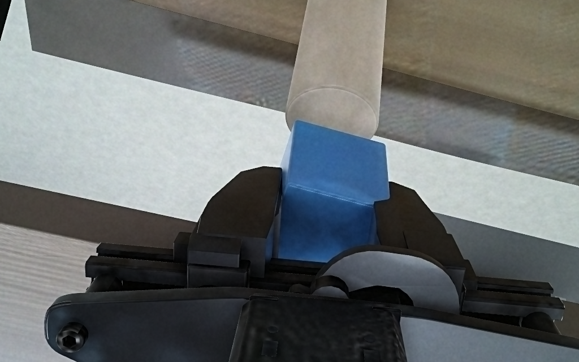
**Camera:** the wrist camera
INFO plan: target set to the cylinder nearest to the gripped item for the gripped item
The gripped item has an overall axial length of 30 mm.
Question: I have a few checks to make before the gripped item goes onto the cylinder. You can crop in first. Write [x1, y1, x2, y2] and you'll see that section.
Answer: [180, 60, 450, 330]
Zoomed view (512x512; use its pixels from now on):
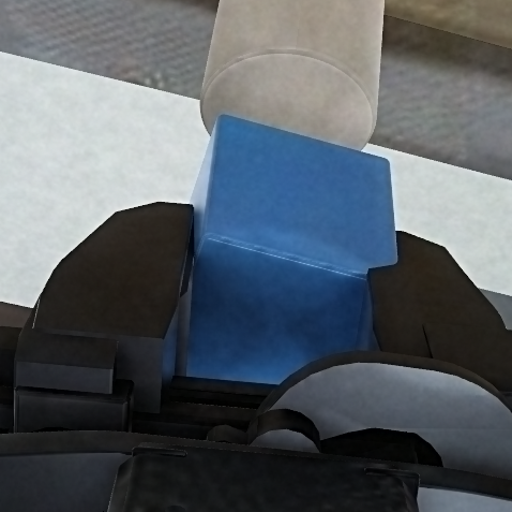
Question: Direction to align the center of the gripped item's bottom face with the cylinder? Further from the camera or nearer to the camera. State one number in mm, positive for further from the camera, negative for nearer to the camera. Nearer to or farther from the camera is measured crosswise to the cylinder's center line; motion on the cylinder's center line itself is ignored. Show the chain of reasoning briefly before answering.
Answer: Leading end at (277, 207), cylinder at (286, 118)
Gap along the axis ≈ 19.6 mm
Pushed straight on, it lands at (289, 118)
Its miss has a component of 0.4 px nearer to the camera
Scale that way ≈ 4.25 px/mm
Offset = 0.4 / 4.25 = 0.1 mm
=> 0.1
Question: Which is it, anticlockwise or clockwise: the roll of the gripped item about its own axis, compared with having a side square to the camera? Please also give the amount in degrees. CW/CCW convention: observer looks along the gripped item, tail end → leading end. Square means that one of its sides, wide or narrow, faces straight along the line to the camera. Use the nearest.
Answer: clockwise, 15 degrees
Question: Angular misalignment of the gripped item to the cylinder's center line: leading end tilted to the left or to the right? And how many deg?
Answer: left, 3 degrees
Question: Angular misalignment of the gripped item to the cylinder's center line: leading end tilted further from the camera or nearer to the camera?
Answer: further
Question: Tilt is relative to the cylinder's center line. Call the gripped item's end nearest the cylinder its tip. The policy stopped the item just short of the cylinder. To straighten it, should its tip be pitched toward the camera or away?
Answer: Its tip should be pitched toward the camera.
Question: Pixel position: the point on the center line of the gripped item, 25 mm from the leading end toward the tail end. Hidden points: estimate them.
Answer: (272, 313)
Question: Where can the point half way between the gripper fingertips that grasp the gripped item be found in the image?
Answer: (270, 290)
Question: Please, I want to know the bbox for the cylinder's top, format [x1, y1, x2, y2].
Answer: [199, 51, 376, 177]
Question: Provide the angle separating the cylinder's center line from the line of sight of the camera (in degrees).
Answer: 45 degrees
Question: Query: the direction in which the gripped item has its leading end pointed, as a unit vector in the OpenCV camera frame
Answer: [0.08, -0.60, 0.79]
